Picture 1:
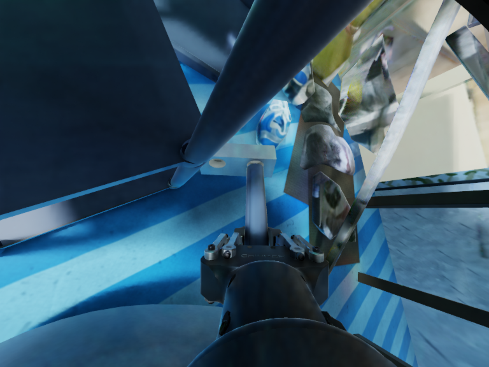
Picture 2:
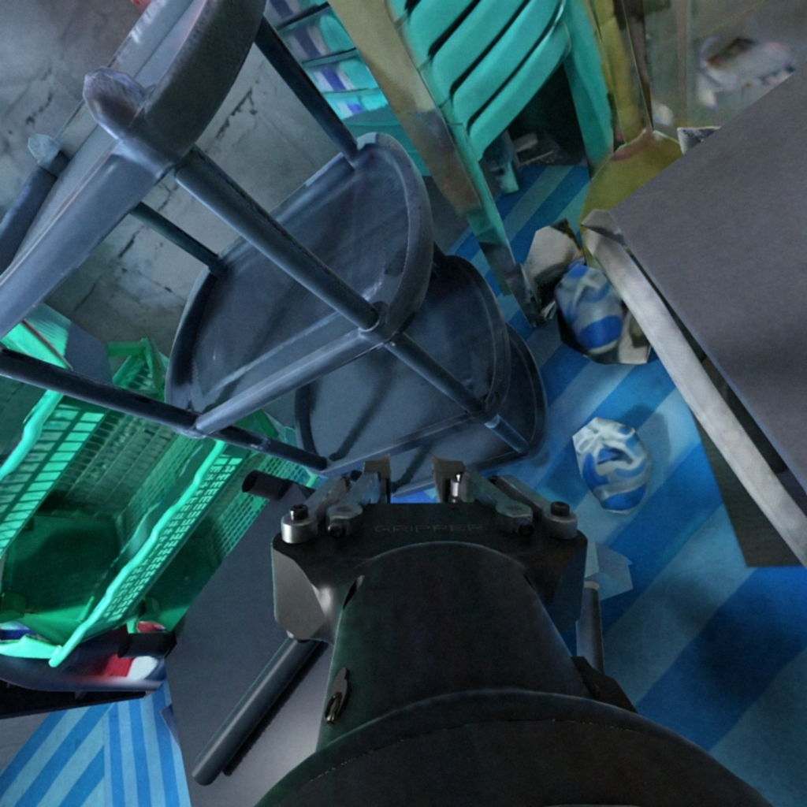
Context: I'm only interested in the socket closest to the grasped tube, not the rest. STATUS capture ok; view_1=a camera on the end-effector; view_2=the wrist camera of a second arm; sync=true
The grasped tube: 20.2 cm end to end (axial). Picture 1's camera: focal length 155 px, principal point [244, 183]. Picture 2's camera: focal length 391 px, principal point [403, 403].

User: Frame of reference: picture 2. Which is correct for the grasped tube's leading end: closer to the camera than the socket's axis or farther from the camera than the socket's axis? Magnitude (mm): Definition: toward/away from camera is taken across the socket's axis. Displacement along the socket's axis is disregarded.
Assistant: Can't tell exactly from this view: somewhere between 3.0 mm closer and 7.0 mm farther. I'd look again from closer, or from another side.
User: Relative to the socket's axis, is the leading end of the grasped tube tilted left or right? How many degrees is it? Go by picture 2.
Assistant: right, 4°
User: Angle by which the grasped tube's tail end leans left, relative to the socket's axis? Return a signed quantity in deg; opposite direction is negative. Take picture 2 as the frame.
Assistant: 4
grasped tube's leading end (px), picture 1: [255, 167]
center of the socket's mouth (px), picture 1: [255, 165]
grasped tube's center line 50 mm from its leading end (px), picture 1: [255, 186]
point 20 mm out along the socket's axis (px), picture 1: [255, 172]
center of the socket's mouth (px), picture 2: [586, 587]
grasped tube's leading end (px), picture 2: [586, 593]
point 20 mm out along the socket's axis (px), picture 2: [588, 602]
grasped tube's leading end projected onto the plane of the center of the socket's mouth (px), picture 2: [586, 587]
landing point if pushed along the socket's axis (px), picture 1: [254, 165]
